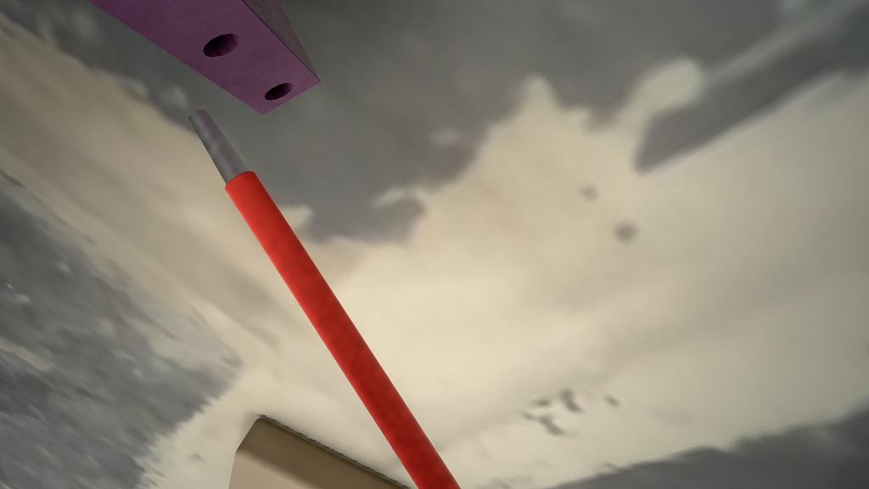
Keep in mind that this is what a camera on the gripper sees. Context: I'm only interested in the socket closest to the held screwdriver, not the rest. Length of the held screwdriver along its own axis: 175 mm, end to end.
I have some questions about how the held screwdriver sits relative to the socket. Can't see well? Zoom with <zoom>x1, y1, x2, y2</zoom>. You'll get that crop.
<zoom>0, 0, 330, 330</zoom>
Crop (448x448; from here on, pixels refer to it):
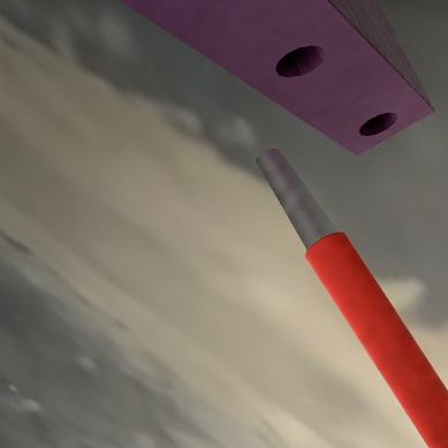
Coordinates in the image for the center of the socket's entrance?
[300, 61]
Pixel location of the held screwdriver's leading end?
[267, 155]
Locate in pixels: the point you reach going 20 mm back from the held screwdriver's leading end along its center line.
[349, 282]
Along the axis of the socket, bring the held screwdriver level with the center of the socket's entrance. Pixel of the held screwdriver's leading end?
[227, 76]
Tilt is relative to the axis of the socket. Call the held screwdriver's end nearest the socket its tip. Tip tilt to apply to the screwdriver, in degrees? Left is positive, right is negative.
-6°
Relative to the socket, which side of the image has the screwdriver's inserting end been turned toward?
Left
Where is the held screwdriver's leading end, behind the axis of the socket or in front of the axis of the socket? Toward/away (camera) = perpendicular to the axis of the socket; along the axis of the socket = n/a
In front
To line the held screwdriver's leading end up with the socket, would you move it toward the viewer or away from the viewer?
Away
